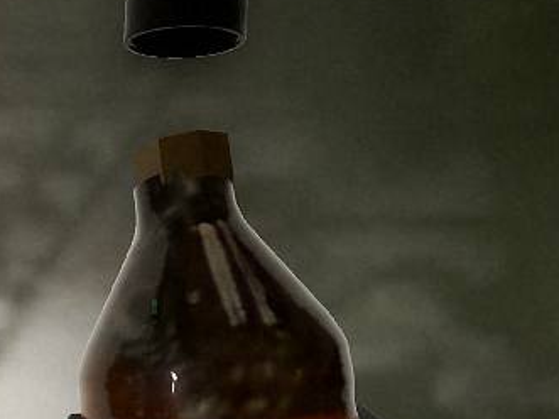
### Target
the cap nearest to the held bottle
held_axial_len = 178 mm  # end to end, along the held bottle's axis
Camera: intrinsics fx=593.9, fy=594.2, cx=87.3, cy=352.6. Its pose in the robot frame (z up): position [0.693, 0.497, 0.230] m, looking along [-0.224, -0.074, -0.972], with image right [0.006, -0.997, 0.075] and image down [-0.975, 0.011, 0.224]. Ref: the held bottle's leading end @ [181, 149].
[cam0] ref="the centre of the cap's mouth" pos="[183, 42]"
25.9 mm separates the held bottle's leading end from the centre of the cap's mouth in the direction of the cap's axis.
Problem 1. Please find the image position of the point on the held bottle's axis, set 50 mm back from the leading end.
[208, 334]
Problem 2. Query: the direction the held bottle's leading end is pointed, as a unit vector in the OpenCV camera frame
[-0.14, -0.99, 0.03]
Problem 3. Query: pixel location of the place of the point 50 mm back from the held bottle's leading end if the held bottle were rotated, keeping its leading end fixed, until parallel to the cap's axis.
[173, 333]
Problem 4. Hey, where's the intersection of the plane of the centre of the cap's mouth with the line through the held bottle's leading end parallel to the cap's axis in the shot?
[186, 43]
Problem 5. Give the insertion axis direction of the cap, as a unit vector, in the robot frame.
[1.00, -0.01, -0.01]
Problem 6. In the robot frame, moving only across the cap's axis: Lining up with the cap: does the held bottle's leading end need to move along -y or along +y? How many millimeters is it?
+y, 0.8 mm
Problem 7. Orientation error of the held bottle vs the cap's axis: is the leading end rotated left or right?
Left
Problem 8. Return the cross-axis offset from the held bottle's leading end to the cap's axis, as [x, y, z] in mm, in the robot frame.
[0.0, 0.8, 0.2]
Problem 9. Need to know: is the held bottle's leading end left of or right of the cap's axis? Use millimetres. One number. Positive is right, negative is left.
+0.7
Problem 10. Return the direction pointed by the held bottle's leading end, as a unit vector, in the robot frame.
[0.96, 0.12, -0.26]
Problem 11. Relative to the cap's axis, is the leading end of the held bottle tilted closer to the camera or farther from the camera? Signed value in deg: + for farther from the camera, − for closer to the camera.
+13
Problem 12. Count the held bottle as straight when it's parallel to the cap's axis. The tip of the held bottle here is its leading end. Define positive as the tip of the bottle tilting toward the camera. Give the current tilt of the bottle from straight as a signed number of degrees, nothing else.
-13
